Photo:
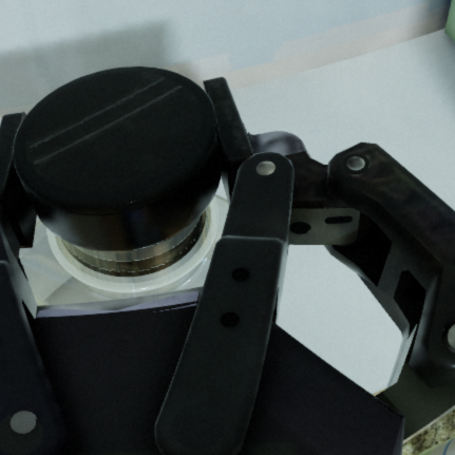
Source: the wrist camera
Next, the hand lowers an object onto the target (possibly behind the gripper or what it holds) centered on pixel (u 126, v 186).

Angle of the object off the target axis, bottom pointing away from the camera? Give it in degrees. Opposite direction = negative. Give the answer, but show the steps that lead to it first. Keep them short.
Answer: If it were straight, the object would be seen about 40° from end-on
It's seen about 44° from end-on
Its top leans 44 - 40 = 4° further from the camera, so its bottom points nearer to the camera
Answer: -4
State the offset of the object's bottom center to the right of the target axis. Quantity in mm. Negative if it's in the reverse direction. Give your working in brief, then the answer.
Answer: Bottom at [124, 174], target at [126, 186]
Gap along the axis ≈ 9.2 mm
Pushed straight on, it lands at [128, 193]
Its miss has a component of 0.1 px to the right
Scale that way ≈ 3.36 px/mm
Offset = 0.1 / 3.36 = 0.0 mm
Answer: 0.0
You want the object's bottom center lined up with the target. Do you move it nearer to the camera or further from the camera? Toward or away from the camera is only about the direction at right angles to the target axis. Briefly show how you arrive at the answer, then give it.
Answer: Bottom at [124, 174], target at [126, 186]
Gap along the axis ≈ 9.2 mm
Pushed straight on, it lands at [128, 193]
Its miss has a component of 6.4 px nearer to the camera
Scale that way ≈ 2.54 px/mm
Offset = 6.4 / 2.54 = 2.5 mm
Answer: Further
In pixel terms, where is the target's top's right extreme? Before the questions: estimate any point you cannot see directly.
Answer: [206, 171]
